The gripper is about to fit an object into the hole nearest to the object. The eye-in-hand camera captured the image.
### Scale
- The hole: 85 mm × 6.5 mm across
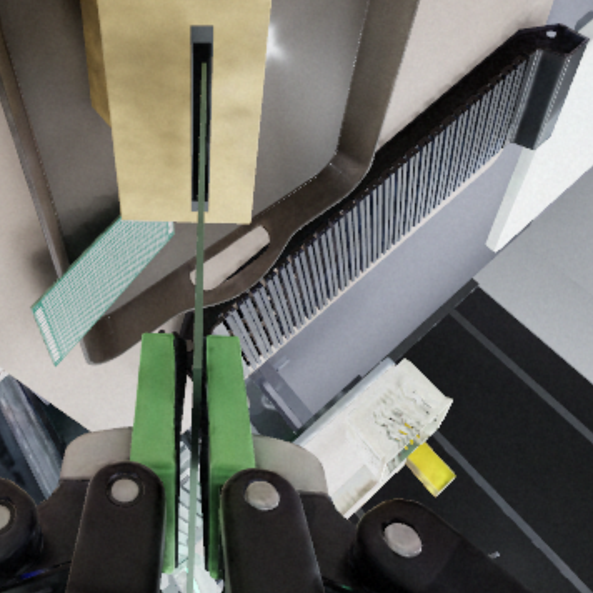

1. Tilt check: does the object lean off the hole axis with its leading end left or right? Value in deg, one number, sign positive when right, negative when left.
1
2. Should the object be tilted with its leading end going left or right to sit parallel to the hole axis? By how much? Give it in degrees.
Left, 1°
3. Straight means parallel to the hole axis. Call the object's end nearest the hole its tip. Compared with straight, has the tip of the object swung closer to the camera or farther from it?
farther
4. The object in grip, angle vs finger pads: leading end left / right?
Right
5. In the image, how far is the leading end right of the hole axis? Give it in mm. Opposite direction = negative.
0.1
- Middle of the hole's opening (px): [200, 130]
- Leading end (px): [201, 161]
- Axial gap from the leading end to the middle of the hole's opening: 14.4 mm
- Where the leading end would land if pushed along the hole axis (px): [201, 132]
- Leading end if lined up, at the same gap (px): [200, 159]
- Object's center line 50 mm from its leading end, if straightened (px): [201, 284]
